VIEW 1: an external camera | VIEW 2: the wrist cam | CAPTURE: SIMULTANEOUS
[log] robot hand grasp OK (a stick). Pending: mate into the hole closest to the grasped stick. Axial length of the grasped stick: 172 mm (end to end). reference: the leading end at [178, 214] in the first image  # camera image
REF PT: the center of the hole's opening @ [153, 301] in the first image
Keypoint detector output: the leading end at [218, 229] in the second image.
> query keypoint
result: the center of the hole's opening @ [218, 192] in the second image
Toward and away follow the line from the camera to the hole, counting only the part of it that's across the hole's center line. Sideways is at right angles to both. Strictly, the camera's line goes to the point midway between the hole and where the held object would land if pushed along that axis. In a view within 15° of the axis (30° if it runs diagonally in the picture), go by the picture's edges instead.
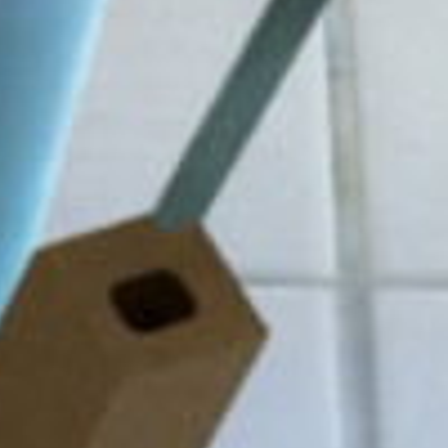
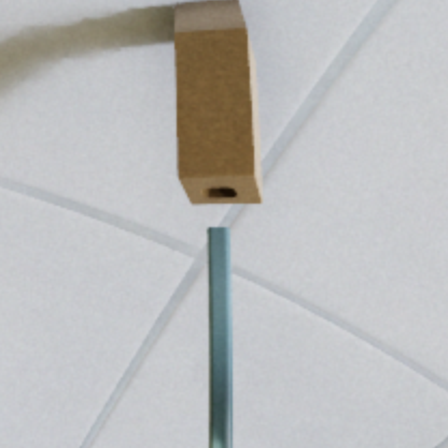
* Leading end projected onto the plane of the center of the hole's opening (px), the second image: [217, 188]
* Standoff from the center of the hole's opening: 9.4 mm
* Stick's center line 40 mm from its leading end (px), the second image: [220, 422]
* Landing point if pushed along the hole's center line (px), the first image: [142, 282]
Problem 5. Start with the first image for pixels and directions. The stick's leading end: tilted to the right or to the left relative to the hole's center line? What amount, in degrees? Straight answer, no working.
Left, 1°
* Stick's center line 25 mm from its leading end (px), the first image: [282, 29]
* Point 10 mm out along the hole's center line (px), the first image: [191, 229]
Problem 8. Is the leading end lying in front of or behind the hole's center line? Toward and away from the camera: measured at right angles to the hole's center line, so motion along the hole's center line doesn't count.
Behind
